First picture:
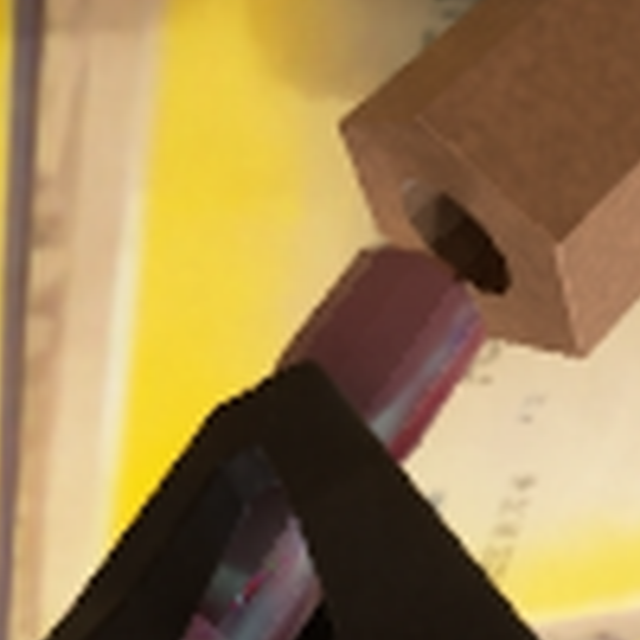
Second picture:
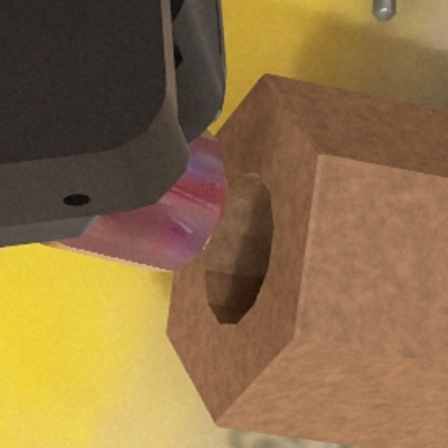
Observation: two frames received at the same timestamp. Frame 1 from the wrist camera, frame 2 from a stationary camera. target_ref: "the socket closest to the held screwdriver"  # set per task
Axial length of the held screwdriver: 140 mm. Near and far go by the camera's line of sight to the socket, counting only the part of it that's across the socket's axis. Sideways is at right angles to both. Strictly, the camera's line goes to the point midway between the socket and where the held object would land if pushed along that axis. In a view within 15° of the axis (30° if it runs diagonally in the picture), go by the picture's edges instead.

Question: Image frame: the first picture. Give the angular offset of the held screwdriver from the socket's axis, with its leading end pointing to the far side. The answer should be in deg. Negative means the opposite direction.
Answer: 10
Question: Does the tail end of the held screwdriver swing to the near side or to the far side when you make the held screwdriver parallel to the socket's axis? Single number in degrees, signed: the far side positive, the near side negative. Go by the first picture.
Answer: 10
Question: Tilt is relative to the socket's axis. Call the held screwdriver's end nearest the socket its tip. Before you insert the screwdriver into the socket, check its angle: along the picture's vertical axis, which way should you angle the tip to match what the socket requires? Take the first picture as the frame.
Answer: Down
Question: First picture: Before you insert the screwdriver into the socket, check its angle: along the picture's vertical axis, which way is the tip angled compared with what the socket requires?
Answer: Up
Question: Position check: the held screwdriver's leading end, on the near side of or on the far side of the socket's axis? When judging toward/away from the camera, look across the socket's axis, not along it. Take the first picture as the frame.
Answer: near side
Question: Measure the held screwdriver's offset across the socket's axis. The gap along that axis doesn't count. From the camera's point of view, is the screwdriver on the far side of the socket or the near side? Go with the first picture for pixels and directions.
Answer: The near side
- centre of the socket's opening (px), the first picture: [454, 238]
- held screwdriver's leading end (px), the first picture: [433, 279]
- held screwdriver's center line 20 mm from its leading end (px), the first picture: [353, 394]
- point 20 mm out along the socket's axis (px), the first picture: [357, 331]
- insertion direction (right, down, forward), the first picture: [0.70, -0.58, 0.41]
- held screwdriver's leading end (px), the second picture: [199, 202]
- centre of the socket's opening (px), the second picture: [238, 248]
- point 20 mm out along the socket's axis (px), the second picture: [105, 225]
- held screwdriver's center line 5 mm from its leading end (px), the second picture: [170, 195]
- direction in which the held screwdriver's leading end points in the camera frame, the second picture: [0.76, 0.19, 0.62]
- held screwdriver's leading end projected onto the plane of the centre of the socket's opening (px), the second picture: [262, 214]
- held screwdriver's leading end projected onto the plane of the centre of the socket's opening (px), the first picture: [479, 235]
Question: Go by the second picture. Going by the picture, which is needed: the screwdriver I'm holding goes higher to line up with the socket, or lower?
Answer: lower
